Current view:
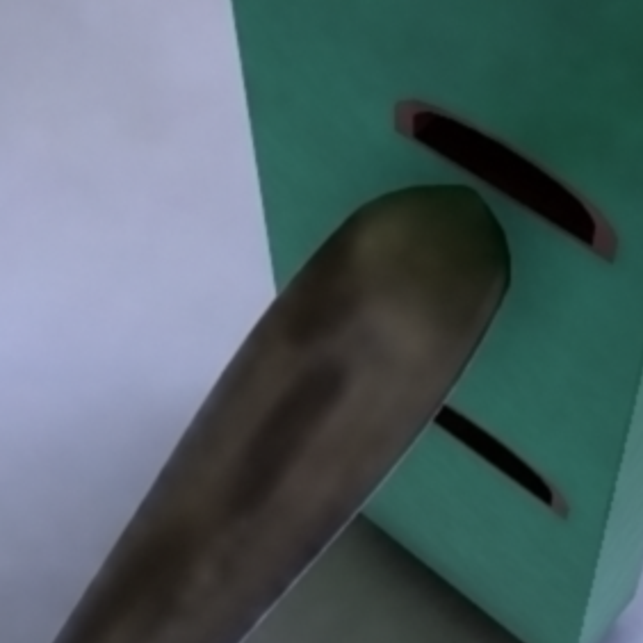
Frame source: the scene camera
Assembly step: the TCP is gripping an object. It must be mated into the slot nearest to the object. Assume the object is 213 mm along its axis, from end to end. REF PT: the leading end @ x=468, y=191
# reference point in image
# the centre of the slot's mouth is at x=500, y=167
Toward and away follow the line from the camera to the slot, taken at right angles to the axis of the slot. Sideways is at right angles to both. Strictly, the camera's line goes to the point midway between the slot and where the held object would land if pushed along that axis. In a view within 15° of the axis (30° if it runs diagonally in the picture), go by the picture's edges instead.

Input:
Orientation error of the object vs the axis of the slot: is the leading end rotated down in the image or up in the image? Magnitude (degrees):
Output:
10 degrees up
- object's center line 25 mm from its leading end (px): x=339, y=372
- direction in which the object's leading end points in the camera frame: [0.55, -0.74, 0.40]
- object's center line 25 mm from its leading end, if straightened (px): x=308, y=338
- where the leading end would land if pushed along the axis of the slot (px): x=498, y=163
